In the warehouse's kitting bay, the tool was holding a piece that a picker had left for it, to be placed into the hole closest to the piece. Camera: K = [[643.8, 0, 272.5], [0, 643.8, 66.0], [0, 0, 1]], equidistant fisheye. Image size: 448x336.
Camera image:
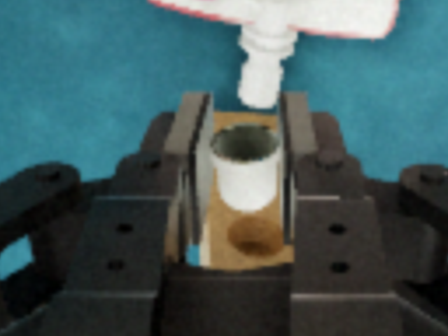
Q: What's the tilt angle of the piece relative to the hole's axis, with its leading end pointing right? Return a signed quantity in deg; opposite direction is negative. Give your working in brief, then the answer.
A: Leading end at (248, 195)
10 mm back along its center line: (246, 164)
If it were straight, that would be at (253, 164)
The difference has a component of 6.6 px left
At about 4.08 px/mm, that's 6.6 / 4.08 = 1.6 mm
Its tail end leans asin(1.6 / 10) = 9° that way, so its leading end points right
Final answer: 9

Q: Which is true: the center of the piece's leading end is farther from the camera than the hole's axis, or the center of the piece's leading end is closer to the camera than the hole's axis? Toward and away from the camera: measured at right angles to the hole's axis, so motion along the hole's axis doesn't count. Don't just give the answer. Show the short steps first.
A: Leading end at (248, 195), hole at (256, 236)
Gap along the axis ≈ 17.6 mm
Pushed straight in, it lands at (240, 244)
Its miss has a component of 11.5 px closer to the camera
Scale that way ≈ 2.46 px/mm
Offset = 11.5 / 2.46 = 4.7 mm
Final answer: Closer

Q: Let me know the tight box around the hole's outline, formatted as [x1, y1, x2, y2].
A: [226, 216, 286, 257]

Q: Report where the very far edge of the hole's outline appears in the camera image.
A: (259, 216)

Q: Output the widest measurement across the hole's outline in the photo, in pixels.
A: 60

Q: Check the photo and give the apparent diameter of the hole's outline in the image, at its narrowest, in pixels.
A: 41

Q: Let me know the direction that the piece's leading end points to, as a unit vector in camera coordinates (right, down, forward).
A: [0.02, 0.87, 0.49]

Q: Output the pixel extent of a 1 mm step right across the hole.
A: 3.6
